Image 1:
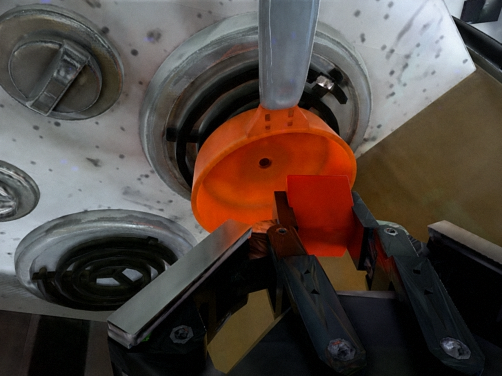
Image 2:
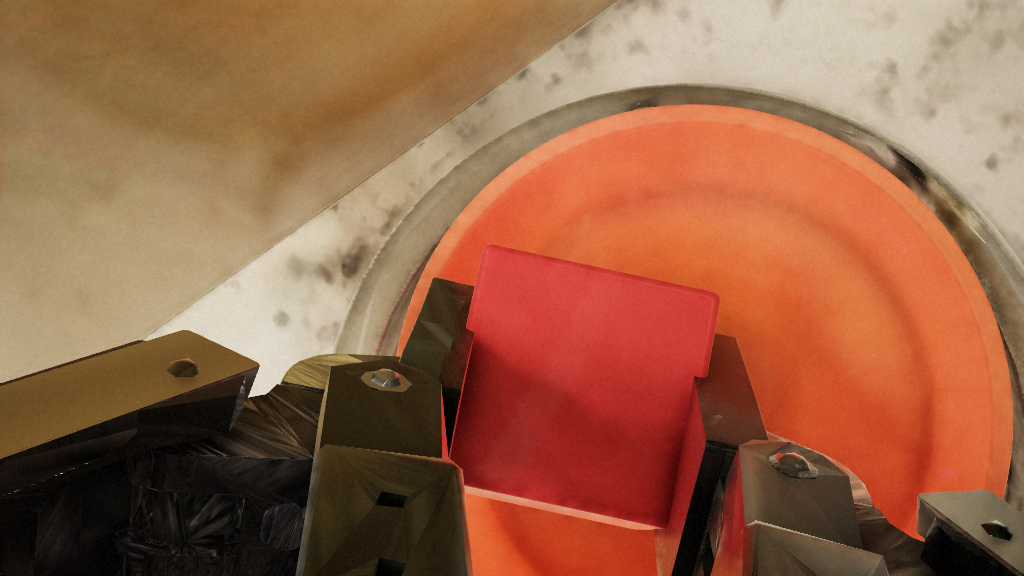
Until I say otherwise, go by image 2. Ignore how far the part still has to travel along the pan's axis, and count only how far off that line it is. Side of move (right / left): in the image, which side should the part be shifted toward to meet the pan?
Right
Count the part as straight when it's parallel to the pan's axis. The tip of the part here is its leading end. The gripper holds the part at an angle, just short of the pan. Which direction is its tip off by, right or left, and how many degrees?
Left, 13 degrees
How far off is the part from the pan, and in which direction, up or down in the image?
1.1 mm down
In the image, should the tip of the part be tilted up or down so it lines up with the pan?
up
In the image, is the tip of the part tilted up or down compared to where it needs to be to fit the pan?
down
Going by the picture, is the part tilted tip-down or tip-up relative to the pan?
tip-down
